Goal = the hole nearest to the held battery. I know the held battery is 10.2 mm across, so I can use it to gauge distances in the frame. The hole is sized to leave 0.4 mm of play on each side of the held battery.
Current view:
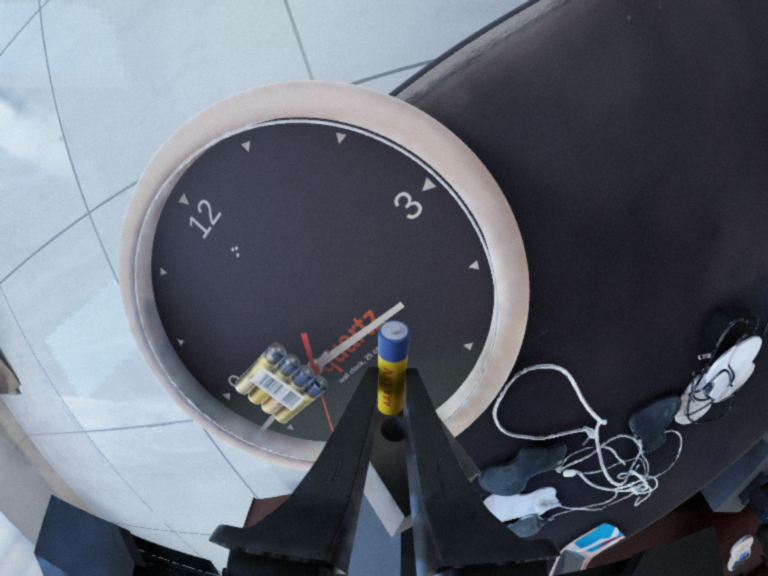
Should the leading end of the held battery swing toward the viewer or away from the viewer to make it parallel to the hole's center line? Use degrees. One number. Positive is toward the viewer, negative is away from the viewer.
-3
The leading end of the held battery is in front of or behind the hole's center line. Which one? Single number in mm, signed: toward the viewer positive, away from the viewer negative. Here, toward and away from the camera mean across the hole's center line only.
-9.0
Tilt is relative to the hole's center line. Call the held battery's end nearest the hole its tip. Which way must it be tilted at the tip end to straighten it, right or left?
left
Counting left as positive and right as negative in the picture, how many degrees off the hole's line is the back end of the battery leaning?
4°
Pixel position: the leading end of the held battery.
(390, 405)
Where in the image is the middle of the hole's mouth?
(394, 429)
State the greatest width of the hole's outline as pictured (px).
28 px
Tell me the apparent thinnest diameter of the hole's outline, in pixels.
24 px
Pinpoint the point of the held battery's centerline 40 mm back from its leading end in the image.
(394, 337)
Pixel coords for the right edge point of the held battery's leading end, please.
(402, 407)
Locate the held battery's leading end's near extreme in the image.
(387, 415)
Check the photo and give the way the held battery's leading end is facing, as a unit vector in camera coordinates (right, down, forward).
[-0.02, 0.79, 0.61]
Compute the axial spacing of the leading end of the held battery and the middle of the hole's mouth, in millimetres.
2.7 mm
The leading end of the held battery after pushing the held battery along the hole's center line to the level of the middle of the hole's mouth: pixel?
(389, 408)
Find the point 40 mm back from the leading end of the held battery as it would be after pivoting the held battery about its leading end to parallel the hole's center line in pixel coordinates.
(402, 344)
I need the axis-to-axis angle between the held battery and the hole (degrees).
6°
